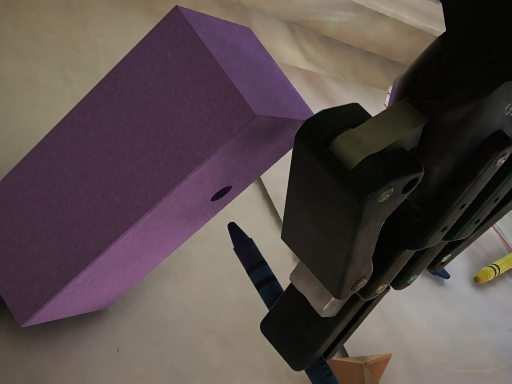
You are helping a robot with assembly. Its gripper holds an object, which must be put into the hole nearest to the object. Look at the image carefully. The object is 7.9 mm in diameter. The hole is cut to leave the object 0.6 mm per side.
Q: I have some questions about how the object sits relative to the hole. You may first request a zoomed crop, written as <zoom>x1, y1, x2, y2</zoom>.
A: <zoom>180, 140, 340, 300</zoom>
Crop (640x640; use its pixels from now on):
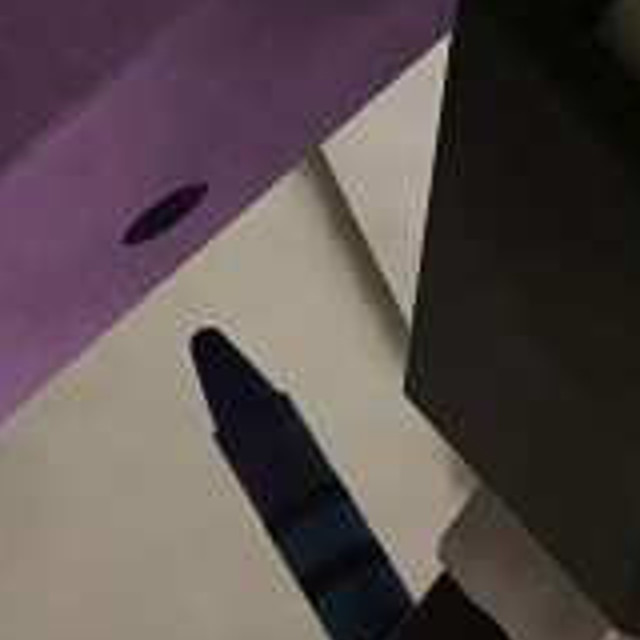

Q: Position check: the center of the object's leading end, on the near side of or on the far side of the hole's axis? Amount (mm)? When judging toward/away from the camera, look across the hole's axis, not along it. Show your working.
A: Leading end at (199, 330), hole at (165, 214)
Gap along the axis ≈ 8.3 mm
Pushed straight in, it lands at (148, 256)
Its miss has a component of 25.1 px to the far side
Scale that way ≈ 3.0 px/mm
Offset = 25.1 / 3.0 = 8.4 mm
=> 8.4 mm to the far side

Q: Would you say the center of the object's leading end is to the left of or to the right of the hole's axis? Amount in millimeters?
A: 3.3 mm left

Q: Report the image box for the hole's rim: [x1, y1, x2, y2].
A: [121, 182, 208, 246]

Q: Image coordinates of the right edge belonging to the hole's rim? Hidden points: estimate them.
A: (207, 184)

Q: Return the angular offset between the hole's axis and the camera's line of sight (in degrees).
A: 75

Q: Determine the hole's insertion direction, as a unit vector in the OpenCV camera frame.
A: [-0.56, -0.79, 0.25]

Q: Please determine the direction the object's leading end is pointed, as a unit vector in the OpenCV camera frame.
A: [-0.50, -0.81, 0.31]

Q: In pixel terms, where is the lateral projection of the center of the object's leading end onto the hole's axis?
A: (217, 290)

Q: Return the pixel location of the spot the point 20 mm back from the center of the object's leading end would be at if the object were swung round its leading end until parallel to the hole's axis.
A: (327, 514)
